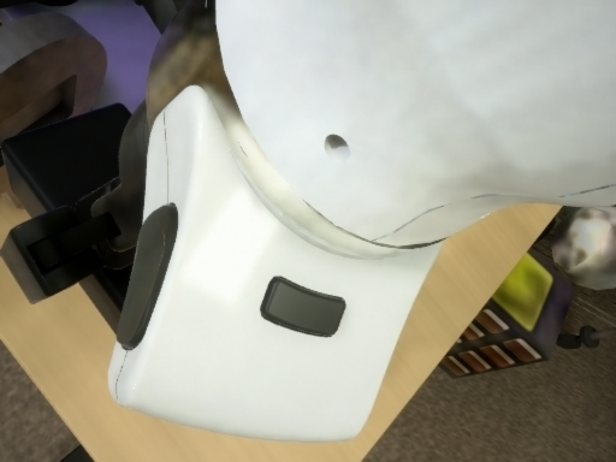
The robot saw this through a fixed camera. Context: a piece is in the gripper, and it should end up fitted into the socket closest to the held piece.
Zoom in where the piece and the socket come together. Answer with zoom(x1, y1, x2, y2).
zoom(0, 0, 240, 240)
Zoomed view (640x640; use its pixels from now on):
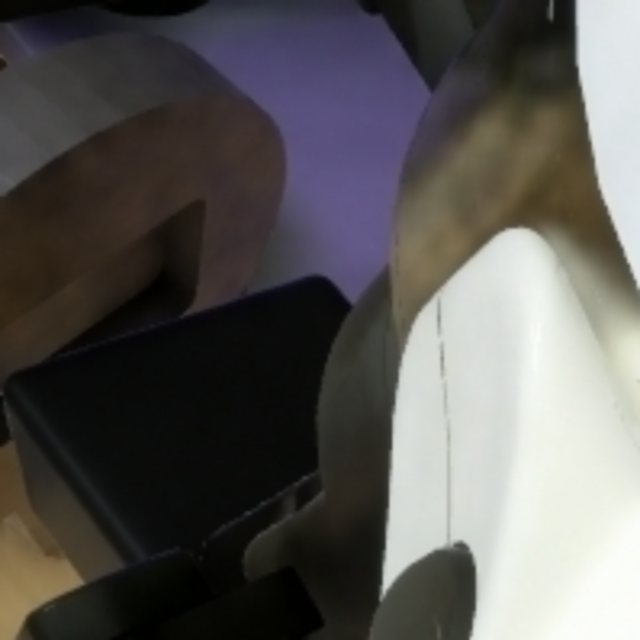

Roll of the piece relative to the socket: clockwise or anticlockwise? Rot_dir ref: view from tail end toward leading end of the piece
clockwise

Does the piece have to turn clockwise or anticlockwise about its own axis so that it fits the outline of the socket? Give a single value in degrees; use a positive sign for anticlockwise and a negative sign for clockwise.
2

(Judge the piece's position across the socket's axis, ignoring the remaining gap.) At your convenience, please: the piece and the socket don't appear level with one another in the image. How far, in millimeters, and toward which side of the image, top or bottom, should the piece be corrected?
Toward the bottom, 5.9 mm

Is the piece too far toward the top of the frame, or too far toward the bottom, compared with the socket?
Too far toward the top

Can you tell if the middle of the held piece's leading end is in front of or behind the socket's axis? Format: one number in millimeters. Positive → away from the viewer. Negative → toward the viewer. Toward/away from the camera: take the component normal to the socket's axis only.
-11.5

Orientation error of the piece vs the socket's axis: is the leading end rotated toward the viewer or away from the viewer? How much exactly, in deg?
away, 18 degrees

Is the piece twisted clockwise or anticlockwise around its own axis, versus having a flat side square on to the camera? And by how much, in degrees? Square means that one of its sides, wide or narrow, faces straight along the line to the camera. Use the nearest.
clockwise, 20 degrees

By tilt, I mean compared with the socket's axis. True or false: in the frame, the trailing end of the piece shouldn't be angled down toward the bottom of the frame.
True

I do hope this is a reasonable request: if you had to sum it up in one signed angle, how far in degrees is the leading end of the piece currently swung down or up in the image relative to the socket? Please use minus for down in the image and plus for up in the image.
+11°

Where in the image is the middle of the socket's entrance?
[79, 337]

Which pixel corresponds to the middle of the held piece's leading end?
[175, 381]

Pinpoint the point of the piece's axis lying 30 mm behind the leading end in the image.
[246, 473]

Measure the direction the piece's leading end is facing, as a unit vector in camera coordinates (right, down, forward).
[-0.65, -0.73, 0.23]

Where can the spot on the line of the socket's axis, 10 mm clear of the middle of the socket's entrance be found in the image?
[114, 365]

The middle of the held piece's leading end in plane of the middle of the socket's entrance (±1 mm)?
no

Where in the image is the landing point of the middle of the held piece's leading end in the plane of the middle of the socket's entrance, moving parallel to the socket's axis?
[81, 305]

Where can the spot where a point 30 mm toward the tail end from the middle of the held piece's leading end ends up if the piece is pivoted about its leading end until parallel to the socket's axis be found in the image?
[279, 467]
